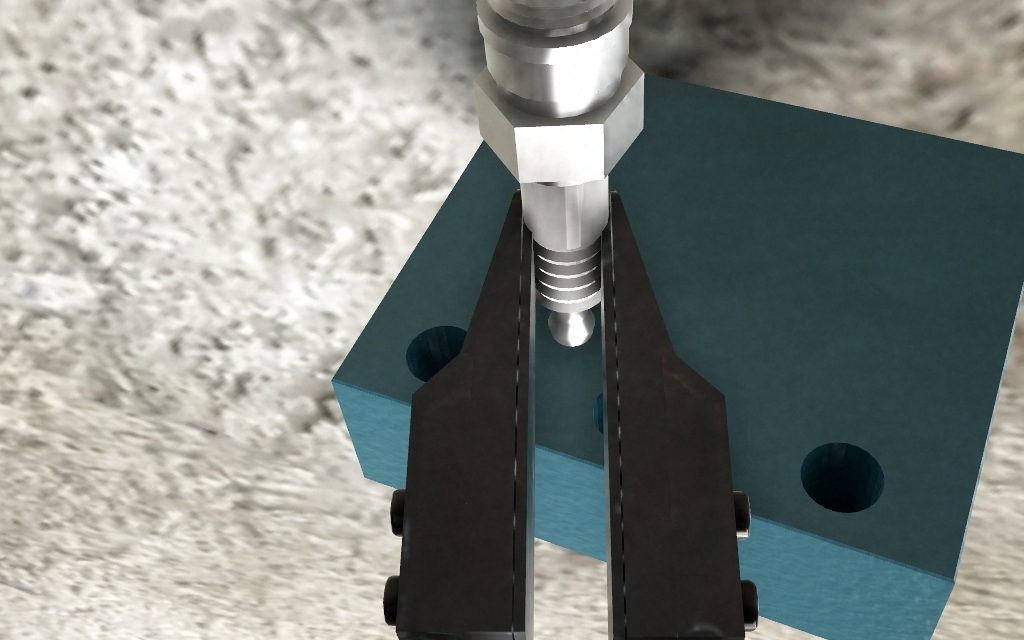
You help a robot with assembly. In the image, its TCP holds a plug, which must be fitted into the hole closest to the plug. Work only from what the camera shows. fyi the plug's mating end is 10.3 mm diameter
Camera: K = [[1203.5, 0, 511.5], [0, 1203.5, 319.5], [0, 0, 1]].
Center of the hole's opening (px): (631,412)
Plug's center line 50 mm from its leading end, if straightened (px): (549,34)

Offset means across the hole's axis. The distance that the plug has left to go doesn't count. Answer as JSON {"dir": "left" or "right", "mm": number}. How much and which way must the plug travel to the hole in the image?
{"dir": "right", "mm": 7.7}

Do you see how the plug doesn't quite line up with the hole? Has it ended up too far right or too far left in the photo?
It's ended up too far left.
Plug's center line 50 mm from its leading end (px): (555,30)

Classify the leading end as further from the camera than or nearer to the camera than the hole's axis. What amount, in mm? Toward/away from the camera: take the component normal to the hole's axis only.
Further, 4.0 mm

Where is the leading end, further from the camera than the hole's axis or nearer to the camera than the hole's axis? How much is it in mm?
Further, 4.0 mm

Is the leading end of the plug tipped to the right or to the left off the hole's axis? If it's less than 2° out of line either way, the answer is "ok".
ok

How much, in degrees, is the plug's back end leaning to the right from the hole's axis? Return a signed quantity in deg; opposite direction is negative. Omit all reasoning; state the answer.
+1

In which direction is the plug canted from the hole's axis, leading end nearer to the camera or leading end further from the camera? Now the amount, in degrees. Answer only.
Nearer, 1°
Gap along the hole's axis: 14.5 mm
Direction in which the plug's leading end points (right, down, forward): [0.07, 0.63, 0.77]
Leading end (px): (572,330)
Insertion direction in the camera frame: [0.09, 0.62, 0.78]
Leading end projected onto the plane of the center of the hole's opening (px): (576,391)
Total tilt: 1°
